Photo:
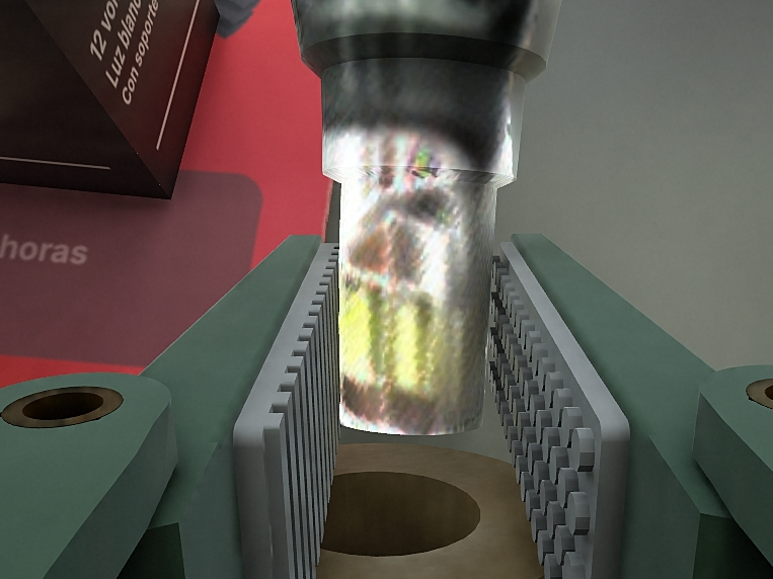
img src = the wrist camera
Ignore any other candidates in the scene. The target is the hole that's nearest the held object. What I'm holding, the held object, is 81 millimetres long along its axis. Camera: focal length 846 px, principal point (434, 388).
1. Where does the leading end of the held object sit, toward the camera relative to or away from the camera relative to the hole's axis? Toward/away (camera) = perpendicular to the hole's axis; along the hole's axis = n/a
Away
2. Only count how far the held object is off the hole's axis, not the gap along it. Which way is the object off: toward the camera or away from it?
Away from the camera, 7.5 mm.
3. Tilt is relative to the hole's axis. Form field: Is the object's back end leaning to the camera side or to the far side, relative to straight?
The back end leans 8° to the far side.
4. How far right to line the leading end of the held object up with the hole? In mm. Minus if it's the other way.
-3.8
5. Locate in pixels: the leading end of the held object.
(408, 421)
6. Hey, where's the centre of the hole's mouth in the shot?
(379, 508)
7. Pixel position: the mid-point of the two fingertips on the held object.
(417, 320)
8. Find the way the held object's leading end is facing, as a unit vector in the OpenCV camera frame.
[-0.04, 0.99, 0.13]
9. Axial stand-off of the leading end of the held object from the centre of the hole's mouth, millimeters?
9.7 mm
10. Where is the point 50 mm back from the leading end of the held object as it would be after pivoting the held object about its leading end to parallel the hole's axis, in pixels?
(414, 27)
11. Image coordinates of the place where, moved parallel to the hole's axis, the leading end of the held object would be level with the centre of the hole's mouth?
(407, 487)
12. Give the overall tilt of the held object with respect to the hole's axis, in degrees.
8 degrees
